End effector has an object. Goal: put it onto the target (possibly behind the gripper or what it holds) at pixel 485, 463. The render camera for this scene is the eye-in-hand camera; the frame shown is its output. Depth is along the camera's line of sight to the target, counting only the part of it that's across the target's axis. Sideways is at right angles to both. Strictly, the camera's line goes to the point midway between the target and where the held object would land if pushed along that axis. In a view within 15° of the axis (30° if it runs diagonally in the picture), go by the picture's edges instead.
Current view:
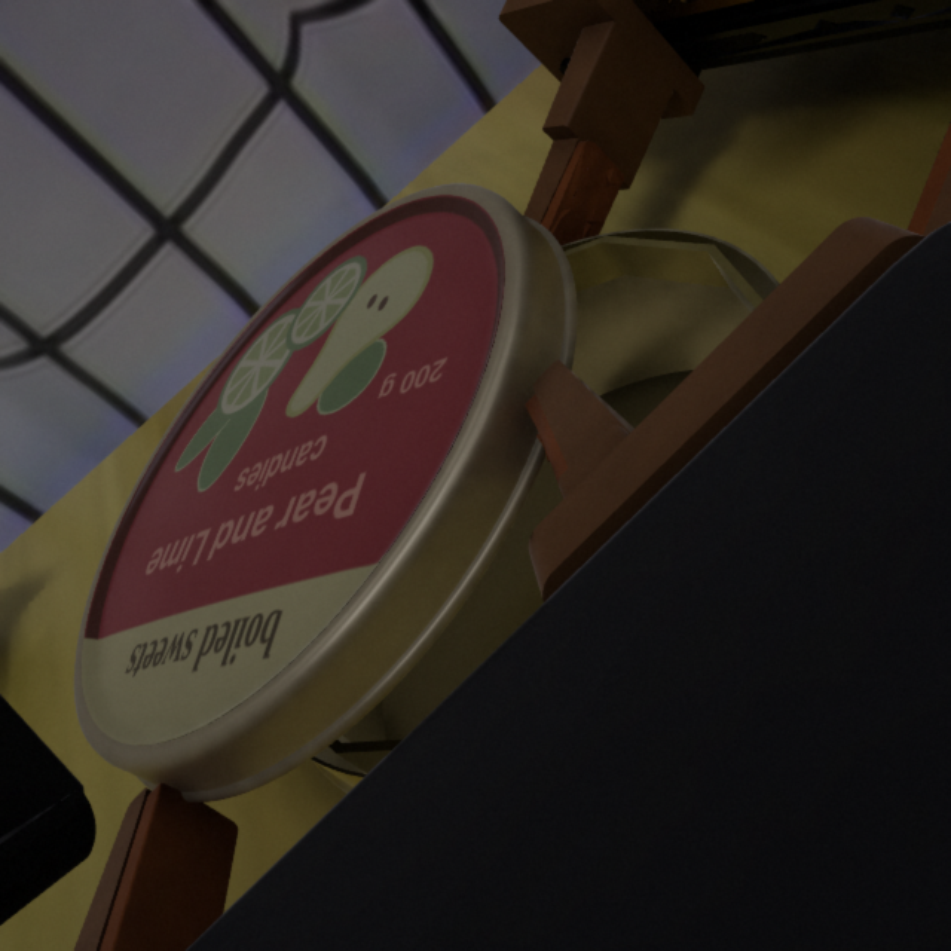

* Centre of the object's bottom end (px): [323, 480]
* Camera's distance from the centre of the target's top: 15.5 cm
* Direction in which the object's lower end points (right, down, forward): [0.68, 0.51, 0.52]
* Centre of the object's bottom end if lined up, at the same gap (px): [447, 423]
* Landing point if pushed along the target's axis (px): [363, 516]
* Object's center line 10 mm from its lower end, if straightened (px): [278, 441]
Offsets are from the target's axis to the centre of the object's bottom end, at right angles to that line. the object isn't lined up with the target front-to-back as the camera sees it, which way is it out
back, away from the camera
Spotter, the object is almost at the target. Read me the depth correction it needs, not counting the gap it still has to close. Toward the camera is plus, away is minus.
+14.1 mm
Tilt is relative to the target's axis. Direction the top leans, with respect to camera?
Away from the camera.
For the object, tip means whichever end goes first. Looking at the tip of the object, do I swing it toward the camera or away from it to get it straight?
Away
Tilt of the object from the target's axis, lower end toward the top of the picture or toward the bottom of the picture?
Up
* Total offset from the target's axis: 2.32 cm
